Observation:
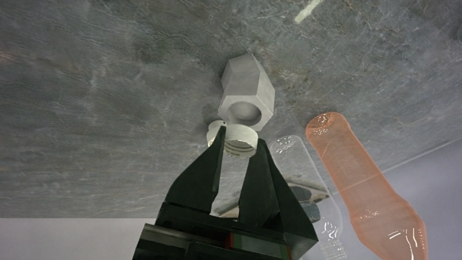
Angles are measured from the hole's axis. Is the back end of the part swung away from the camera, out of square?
Yes

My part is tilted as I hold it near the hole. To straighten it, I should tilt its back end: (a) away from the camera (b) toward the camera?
b
